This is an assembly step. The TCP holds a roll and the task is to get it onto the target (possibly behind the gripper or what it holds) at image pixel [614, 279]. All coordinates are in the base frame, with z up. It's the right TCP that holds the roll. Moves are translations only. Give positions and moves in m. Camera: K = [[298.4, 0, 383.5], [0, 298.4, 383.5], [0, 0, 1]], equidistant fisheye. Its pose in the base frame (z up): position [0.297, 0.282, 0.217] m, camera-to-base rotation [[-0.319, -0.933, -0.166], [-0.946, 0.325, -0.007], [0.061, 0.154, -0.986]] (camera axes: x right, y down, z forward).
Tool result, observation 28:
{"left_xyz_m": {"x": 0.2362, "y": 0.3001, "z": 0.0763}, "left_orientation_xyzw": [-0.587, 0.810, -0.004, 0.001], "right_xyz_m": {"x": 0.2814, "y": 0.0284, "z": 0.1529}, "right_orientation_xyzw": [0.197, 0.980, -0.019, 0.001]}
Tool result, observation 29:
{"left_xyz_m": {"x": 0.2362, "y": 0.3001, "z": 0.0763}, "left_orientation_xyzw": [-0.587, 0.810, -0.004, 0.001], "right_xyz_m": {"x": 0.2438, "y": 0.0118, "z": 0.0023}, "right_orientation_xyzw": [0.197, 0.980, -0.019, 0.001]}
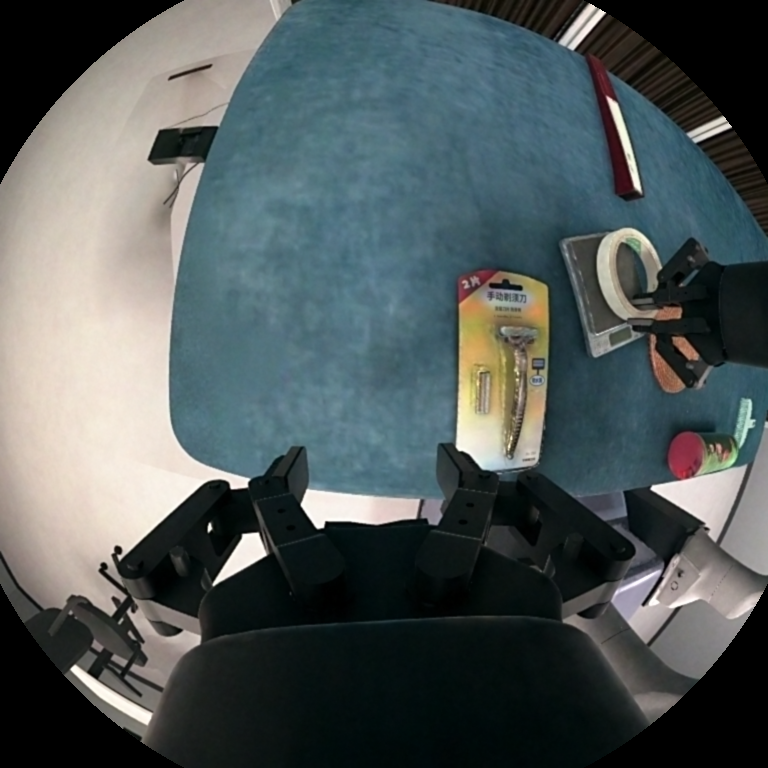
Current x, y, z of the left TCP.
{"x": 0.2362, "y": 0.3001, "z": 0.0763}

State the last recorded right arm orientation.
[0.197, 0.980, -0.019, 0.001]

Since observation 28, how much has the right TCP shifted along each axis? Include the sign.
{"x": -0.0376, "y": -0.0166, "z": -0.1506}

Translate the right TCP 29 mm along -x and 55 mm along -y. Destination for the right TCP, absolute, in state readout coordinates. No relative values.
{"x": 0.2148, "y": -0.0432, "z": 0.0023}
